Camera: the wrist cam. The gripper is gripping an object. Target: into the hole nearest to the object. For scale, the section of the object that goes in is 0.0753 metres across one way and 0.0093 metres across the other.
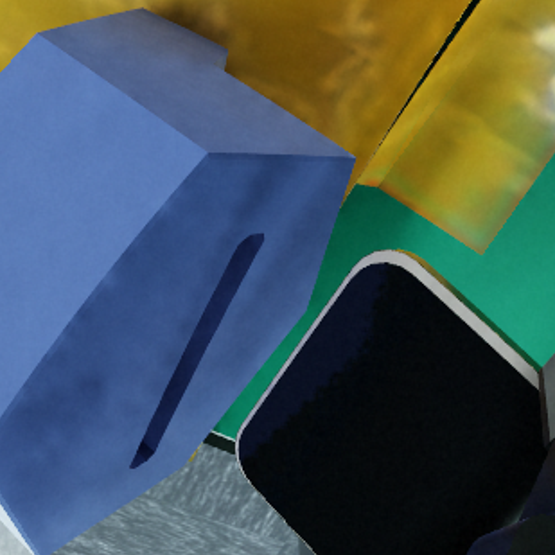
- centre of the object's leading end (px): (298, 349)
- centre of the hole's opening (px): (189, 362)
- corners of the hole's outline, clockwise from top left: (242, 237), (268, 232), (152, 457), (126, 473)
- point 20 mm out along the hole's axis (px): (248, 411)
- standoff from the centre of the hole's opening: 20.2 mm
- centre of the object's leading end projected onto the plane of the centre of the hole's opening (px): (237, 301)
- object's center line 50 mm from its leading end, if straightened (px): (460, 475)
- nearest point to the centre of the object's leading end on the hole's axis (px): (248, 412)
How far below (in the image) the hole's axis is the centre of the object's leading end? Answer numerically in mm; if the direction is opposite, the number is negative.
-19.8
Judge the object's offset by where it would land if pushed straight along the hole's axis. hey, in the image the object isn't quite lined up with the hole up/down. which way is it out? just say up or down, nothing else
up
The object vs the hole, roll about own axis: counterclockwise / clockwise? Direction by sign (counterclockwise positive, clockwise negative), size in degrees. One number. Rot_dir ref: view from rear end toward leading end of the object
-2
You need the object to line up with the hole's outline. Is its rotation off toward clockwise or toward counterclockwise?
It's off toward clockwise.
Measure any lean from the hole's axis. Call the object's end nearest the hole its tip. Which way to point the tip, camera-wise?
Toward the camera.
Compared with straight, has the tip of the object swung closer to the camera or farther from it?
farther
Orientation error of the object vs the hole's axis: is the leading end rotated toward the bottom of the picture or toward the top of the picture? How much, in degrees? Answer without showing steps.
up, 7°
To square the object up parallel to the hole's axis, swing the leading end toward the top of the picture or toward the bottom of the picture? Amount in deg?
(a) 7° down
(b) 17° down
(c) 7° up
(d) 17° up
a
